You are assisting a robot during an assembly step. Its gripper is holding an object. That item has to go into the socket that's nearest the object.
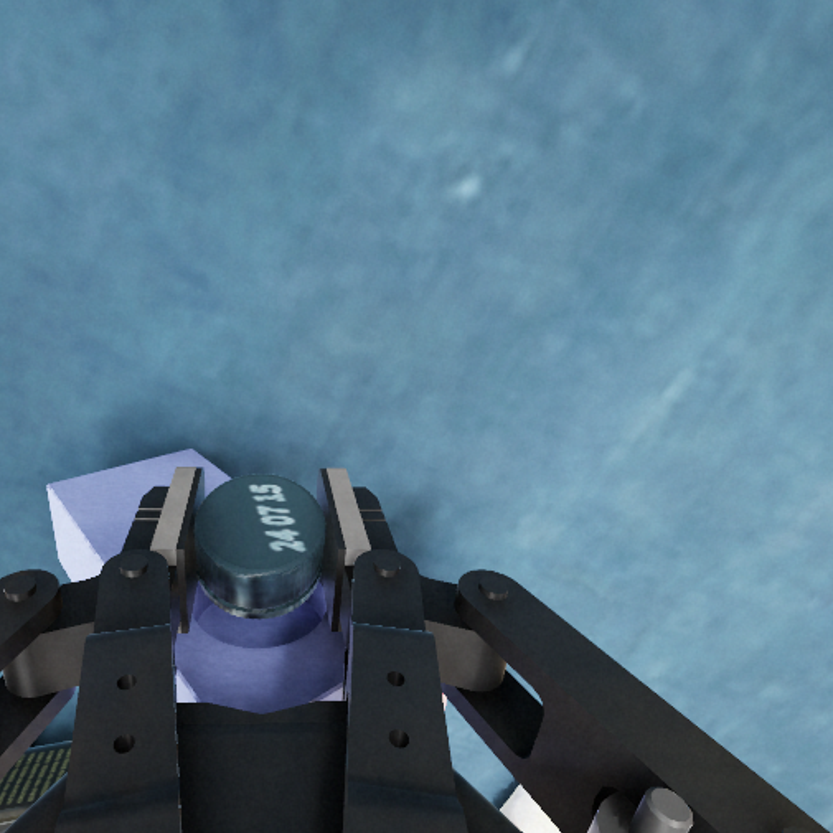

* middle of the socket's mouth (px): [259, 598]
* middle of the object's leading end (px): [259, 562]
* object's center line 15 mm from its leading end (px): [261, 525]
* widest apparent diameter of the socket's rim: 136 px
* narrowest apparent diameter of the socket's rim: 89 px
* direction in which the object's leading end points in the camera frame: [-0.06, 0.70, 0.71]
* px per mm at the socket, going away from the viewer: 2.6
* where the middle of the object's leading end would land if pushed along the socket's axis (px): [259, 594]
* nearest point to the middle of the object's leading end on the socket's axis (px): [260, 566]
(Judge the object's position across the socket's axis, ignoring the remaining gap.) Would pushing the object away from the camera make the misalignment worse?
Yes
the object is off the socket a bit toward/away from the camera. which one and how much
away, 1.6 mm
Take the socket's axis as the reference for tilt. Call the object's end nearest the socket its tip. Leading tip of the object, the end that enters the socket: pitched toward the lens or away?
Away
